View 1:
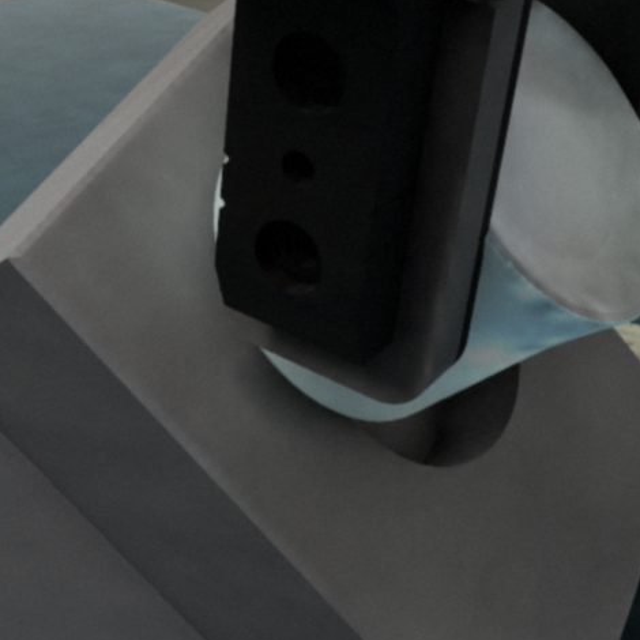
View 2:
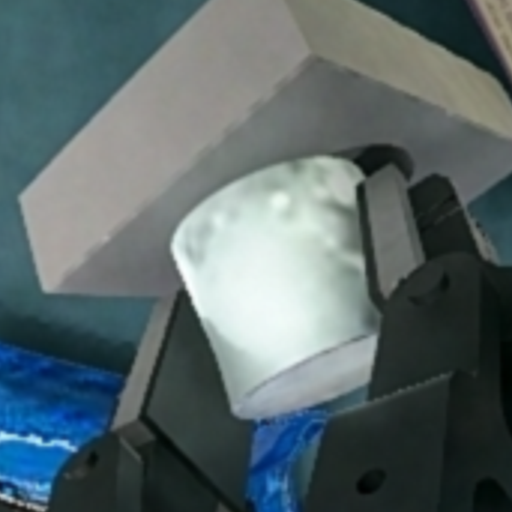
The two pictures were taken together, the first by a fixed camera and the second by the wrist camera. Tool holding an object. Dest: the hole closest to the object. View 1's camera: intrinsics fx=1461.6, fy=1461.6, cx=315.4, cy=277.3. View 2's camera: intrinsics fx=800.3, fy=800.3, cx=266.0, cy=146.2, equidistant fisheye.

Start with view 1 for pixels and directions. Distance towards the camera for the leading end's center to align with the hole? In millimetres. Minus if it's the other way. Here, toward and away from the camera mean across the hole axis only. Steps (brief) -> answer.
View 1: leading end at (339, 265), hole at (410, 307)
View 2: leading end at (268, 215), hole at (322, 205)
Let g be the gap along the axis, d the offset away from view 1's camera, and s the offset downward in view 1
s ≈ -7.3 mm
In view 1 it looks -4.9 mm out along the axis: 0.78 g + 0.62 d + 0.02 s = -4.9
In view 2 it looks -8.9 mm across the axis (right is positive): 0.99 d + 0.13 s = -8.9
Solving: g = 0.3 mm, d = -8.0 mm
So: -8.0
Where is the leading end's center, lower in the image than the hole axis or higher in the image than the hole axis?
Higher
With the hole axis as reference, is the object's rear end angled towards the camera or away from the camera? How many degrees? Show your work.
Leading end at (339, 265)
20 mm back along its center line: (480, 190)
If it were straight, that would be at (480, 193)
The difference has a component of 1.1 px away from the camera
At about 5.9 px/mm, that's 1.1 / 5.9 = 0.2 mm
Its rear end leans asin(0.2 / 20) = 1° that way, so its leading end points towards the camera
So: 1 degree away
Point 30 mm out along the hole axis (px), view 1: (632, 203)
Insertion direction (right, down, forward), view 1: [-0.67, 0.34, 0.66]
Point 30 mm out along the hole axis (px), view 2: (392, 359)
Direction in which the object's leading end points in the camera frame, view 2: [-0.36, -0.80, 0.48]
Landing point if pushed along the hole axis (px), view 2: (268, 214)
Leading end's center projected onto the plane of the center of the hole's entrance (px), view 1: (337, 266)
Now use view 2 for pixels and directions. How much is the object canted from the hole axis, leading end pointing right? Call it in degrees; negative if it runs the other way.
0
